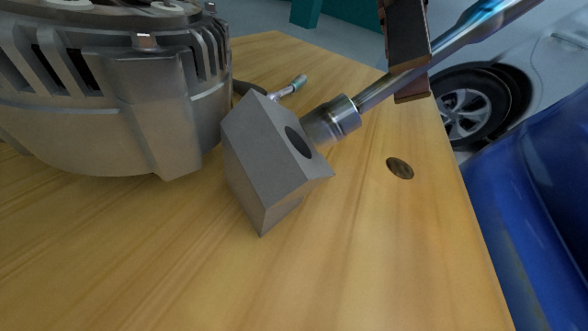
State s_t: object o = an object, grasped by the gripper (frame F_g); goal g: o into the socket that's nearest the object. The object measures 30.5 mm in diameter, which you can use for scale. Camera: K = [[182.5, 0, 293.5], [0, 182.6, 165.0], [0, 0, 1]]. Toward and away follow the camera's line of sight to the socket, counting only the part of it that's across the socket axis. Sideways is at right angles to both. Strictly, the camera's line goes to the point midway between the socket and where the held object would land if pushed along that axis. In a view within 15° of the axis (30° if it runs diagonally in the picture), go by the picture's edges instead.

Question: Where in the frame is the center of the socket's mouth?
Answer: (298, 142)
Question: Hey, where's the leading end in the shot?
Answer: (309, 136)
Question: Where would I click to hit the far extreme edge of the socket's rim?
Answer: (302, 139)
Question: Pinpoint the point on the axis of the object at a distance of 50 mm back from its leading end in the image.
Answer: (371, 97)
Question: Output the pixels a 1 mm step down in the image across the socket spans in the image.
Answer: 1.3
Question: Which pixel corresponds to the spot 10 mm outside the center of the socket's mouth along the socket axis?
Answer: (308, 134)
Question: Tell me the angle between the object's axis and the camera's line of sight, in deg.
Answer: 84°
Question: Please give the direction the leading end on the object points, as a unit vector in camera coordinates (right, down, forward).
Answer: [-0.83, 0.49, 0.25]
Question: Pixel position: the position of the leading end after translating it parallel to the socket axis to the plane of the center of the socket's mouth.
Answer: (300, 143)
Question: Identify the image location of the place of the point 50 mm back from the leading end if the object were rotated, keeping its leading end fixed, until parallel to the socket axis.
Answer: (367, 88)
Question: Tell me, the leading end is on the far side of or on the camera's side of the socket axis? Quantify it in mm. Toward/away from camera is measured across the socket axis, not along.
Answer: Unclear from this view: somewhere between 5.0 mm to the camera's side and 7.0 mm to the far side. I'd look again from closer, or from another side.
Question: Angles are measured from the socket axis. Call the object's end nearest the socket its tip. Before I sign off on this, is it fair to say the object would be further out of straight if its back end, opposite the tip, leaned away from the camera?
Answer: Yes
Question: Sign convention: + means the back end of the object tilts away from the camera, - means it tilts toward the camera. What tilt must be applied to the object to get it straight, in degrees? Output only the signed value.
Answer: -7
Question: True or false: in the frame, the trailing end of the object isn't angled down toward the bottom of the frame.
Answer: False
